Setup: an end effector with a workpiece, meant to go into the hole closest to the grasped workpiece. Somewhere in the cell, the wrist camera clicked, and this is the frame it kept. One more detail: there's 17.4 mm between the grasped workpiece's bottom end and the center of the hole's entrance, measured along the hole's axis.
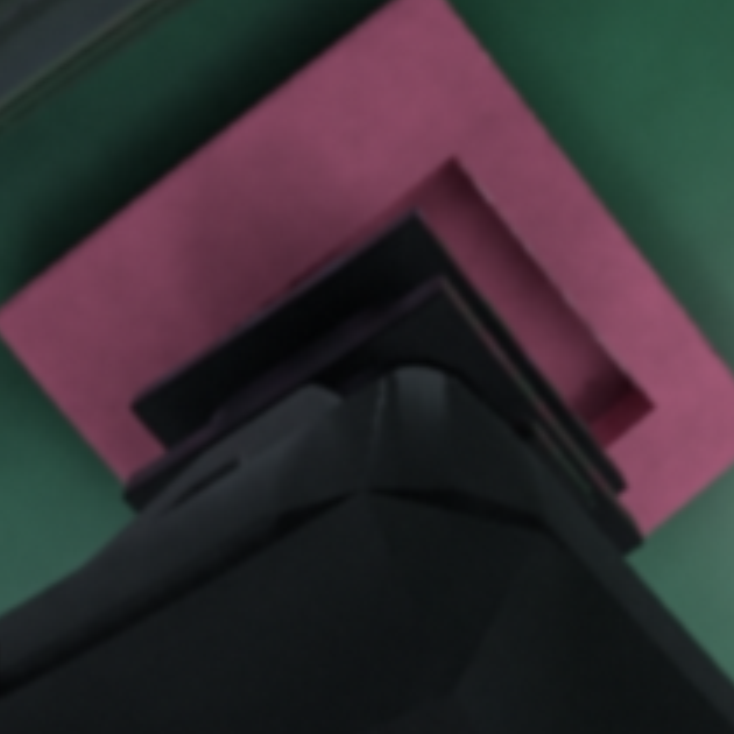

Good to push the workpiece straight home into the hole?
No. Tilt the workpiece's tail end 6° right and 9° closer to the camera, pivoting on its leading end. Shift the workpiece 8 mm right. Then guide it straight in.
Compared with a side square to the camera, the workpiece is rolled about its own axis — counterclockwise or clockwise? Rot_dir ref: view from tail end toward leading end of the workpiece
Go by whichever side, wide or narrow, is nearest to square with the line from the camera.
Counterclockwise
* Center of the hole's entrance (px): (435, 384)
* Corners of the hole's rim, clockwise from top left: (200, 351), (456, 152), (657, 406), (416, 594)
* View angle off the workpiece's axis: 29°
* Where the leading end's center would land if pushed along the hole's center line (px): (373, 400)
